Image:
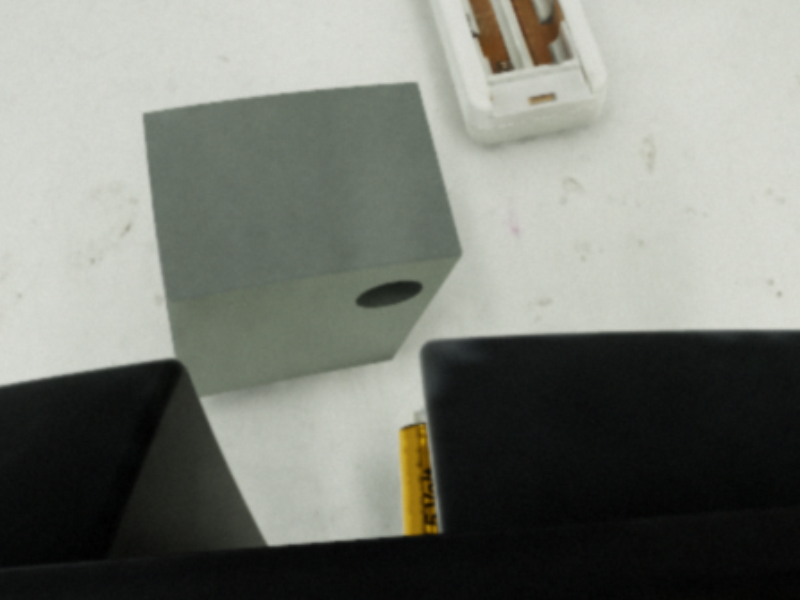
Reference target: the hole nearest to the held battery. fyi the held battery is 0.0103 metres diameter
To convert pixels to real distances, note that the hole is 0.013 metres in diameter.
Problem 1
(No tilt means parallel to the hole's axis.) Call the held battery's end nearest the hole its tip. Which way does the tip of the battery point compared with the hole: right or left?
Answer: Right
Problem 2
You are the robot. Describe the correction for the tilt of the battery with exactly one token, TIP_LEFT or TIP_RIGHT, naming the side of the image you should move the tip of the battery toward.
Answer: TIP_LEFT
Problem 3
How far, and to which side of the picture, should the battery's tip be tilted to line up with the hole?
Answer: 10° to the left
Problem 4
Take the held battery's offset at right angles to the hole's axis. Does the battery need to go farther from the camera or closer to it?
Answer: Closer to the camera, by 2.4 mm.
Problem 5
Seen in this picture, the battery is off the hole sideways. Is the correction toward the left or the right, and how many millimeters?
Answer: Toward the left, 0.6 mm
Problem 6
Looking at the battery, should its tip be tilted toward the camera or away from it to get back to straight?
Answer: toward
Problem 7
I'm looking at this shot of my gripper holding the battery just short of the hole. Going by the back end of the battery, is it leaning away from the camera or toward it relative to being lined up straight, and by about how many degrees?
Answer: Toward the camera, 5°
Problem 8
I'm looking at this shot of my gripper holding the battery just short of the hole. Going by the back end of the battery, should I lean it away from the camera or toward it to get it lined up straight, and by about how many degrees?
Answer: Away from the camera, 5°
